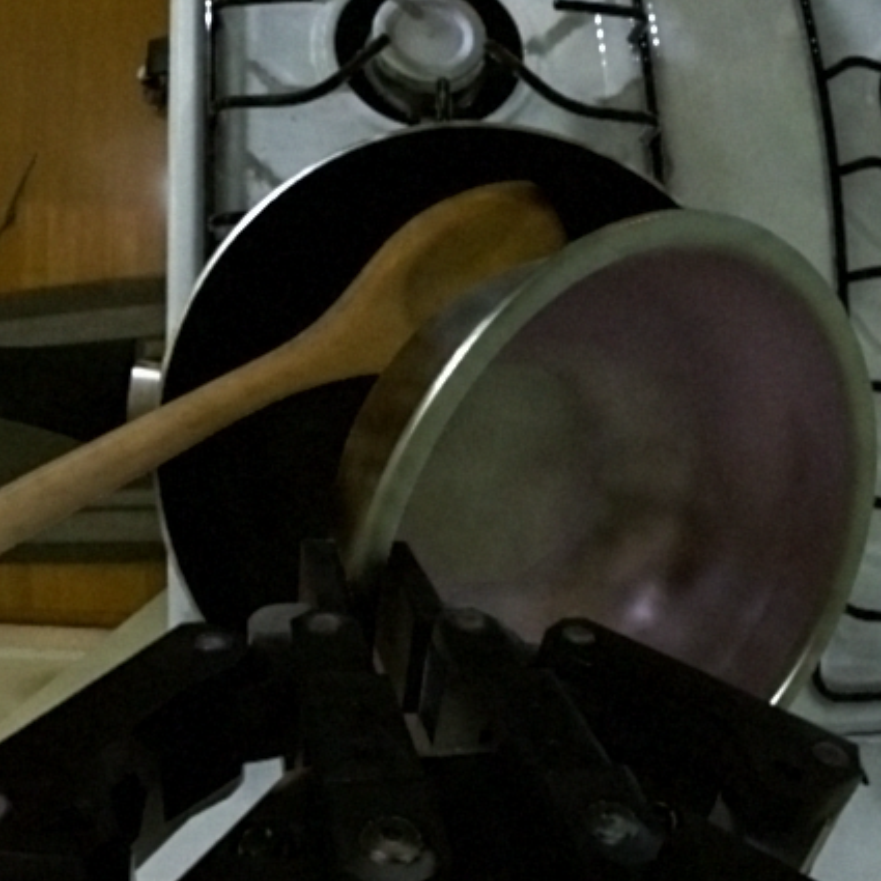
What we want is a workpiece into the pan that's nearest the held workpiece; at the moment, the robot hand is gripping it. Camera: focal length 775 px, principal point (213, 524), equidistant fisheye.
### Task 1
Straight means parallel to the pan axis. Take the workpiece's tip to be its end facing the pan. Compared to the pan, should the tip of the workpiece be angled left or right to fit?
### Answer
Right.
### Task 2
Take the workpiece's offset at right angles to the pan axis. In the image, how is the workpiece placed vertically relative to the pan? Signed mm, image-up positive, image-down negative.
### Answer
-4 mm
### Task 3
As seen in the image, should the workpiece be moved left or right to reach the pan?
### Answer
Right
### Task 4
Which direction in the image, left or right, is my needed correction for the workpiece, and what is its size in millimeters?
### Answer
Right, 3 mm
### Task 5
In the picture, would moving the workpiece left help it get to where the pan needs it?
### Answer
No
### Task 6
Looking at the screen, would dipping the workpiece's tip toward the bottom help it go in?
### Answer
Yes
